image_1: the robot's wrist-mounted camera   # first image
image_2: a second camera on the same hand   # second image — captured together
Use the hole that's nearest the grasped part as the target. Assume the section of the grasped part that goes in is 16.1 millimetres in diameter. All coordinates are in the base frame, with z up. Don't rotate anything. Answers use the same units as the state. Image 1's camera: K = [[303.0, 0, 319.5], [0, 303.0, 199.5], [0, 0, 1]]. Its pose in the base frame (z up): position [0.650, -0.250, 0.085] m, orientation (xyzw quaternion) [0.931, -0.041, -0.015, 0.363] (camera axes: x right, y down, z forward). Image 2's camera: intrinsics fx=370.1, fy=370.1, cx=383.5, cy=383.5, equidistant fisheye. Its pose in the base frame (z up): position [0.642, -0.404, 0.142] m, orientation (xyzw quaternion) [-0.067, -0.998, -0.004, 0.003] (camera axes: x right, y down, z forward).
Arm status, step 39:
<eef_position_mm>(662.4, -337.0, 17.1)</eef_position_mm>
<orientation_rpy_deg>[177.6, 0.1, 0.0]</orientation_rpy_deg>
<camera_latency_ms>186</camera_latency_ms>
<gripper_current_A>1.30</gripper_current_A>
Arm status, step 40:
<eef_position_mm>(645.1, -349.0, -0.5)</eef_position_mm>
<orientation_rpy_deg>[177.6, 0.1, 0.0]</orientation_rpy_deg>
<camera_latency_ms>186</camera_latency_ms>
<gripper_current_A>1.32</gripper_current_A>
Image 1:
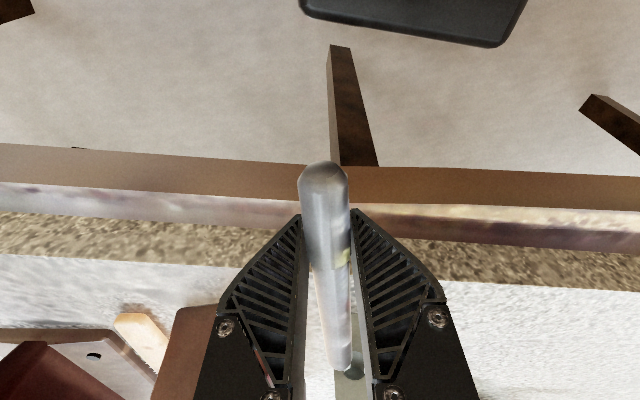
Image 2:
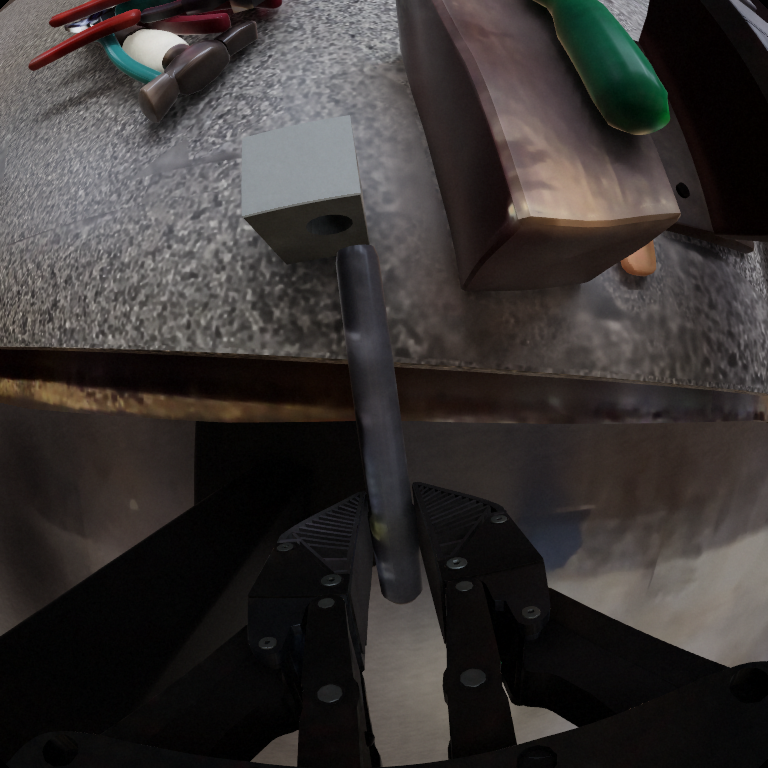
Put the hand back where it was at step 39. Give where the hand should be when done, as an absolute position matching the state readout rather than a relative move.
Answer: (662.4, -337.0, 17.1)
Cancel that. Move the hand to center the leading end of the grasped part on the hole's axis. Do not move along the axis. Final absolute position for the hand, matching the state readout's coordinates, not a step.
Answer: (653.9, -349.0, -0.7)
